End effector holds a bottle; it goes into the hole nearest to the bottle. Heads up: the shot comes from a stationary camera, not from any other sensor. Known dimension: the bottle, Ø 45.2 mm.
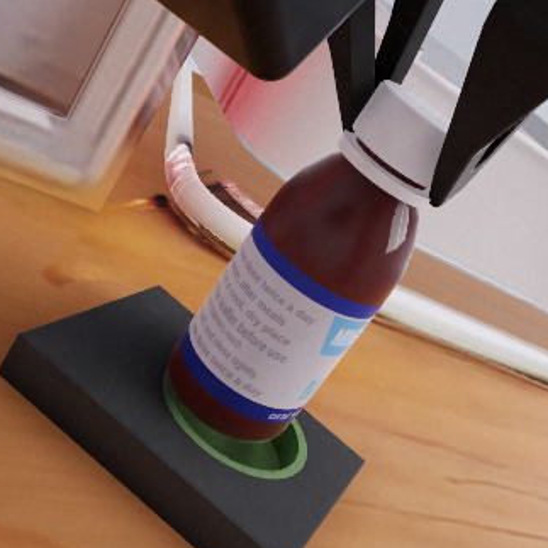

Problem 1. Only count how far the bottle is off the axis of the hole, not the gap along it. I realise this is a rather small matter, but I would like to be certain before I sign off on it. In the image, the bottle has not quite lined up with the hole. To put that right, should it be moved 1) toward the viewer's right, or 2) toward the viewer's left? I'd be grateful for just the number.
1
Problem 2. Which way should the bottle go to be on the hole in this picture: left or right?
right
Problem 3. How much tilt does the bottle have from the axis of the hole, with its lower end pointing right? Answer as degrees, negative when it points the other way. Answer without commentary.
1
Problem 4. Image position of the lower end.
x=224, y=397
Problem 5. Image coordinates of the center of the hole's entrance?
x=237, y=415
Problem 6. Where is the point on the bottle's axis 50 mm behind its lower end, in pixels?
x=305, y=283
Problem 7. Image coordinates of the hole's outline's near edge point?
x=213, y=449
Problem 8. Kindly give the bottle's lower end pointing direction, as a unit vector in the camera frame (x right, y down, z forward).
[-0.56, 0.72, 0.41]
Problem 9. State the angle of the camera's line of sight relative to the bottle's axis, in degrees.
58°
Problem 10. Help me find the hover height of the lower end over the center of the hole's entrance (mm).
1.4 mm
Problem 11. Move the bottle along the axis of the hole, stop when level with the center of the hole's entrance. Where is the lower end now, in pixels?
x=221, y=400
